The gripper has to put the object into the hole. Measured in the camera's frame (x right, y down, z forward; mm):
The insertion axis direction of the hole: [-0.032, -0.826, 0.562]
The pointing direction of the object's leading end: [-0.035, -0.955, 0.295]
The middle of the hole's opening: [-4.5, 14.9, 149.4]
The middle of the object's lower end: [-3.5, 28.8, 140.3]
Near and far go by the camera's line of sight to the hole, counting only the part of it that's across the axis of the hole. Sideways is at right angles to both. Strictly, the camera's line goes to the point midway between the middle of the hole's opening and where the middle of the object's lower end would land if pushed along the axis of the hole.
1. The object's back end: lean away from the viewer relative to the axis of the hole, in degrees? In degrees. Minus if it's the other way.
17.0
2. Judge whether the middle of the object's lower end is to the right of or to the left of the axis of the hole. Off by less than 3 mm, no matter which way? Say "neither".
neither
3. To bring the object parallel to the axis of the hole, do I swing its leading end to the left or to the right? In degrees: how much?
0.5° right
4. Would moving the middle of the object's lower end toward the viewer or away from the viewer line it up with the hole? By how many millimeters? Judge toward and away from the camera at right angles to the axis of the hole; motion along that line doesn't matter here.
0.3 mm toward
